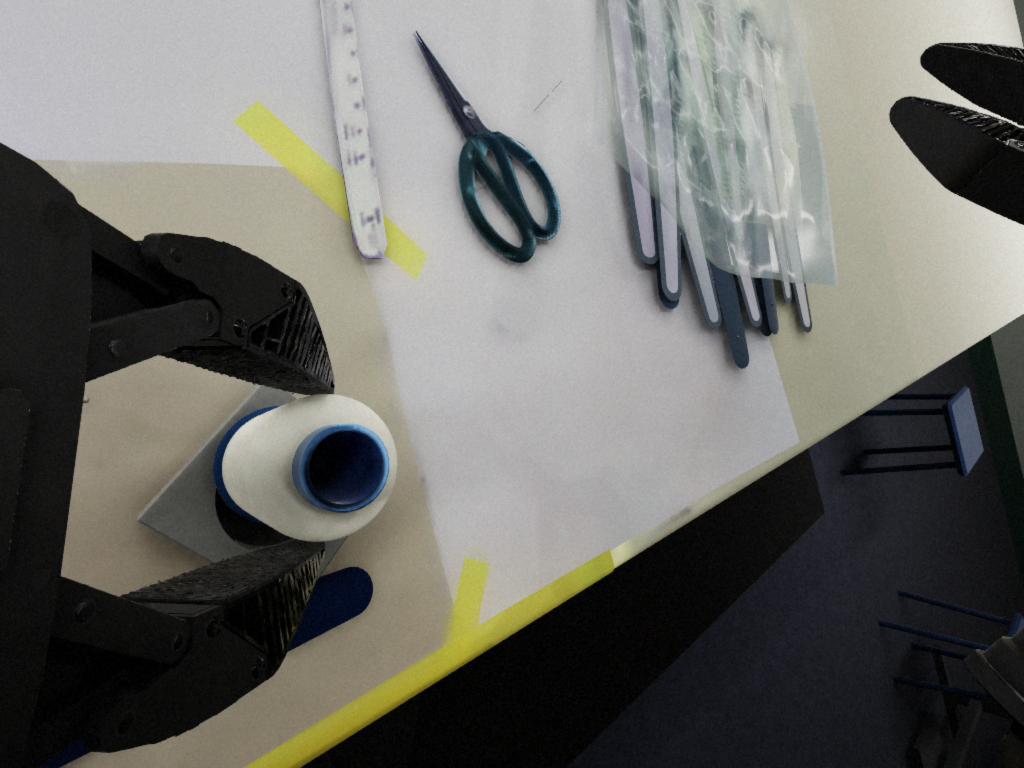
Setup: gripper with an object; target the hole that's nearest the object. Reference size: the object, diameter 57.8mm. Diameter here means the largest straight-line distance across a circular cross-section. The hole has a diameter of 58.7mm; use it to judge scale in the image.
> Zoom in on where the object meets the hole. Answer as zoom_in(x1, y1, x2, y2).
zoom_in(110, 340, 390, 620)
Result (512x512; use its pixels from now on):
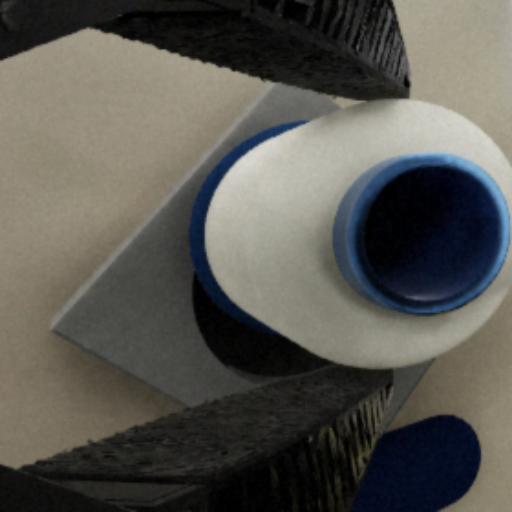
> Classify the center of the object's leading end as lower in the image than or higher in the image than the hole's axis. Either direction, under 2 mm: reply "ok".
higher
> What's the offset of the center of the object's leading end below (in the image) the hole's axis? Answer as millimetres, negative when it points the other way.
-14.5
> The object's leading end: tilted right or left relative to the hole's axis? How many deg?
right, 1°
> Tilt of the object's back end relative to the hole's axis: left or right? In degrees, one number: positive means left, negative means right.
1
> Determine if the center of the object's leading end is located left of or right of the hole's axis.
left
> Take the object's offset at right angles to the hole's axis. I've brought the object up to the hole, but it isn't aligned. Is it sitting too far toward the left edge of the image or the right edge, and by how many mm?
The left edge, 2.6 mm
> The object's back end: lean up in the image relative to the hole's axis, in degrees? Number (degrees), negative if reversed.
0
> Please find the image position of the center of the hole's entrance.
[315, 280]
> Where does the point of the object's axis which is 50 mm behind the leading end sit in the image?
[352, 227]
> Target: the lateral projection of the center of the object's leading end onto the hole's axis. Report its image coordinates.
[317, 280]
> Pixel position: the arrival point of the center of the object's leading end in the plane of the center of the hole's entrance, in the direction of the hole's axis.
[308, 226]
